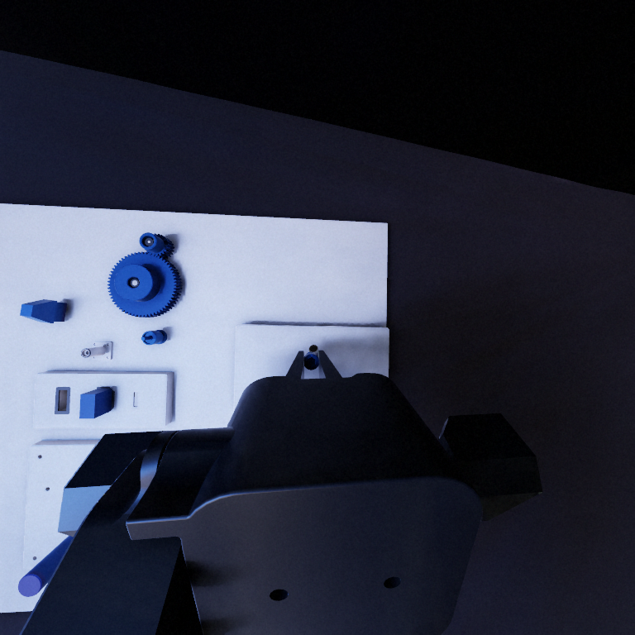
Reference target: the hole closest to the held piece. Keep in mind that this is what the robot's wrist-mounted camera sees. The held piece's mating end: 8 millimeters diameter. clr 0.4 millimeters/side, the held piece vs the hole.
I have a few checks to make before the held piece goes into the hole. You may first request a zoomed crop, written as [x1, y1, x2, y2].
[250, 320, 350, 420]
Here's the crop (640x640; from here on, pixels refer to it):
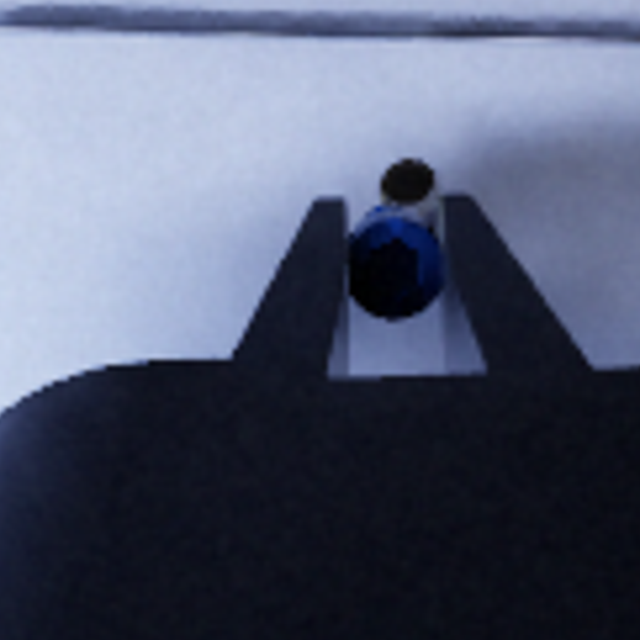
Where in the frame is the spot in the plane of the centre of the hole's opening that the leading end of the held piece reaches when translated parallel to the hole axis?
(385, 218)
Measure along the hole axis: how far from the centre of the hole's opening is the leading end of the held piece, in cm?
Can't tell exactly from nearly end-on: roughly 0.00 to 1.80 cm. A side view would help.
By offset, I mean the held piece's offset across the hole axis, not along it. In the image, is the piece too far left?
Yes
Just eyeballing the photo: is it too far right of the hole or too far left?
It's too far left.
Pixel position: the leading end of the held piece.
(387, 231)
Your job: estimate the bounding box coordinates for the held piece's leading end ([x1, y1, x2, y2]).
[358, 202, 415, 259]
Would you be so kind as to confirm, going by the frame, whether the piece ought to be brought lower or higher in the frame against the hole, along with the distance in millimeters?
Higher, 4.5 mm
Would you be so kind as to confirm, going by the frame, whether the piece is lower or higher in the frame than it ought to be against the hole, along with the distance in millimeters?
Lower, 4.5 mm
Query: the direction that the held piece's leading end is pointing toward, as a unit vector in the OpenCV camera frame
[-0.07, 0.02, 1.00]
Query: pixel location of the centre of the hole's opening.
(409, 189)
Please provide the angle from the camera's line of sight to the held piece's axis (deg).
10°
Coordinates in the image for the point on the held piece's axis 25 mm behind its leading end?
(394, 264)
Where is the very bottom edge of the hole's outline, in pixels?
(409, 219)
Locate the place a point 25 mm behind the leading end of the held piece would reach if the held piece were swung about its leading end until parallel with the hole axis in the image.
(392, 263)
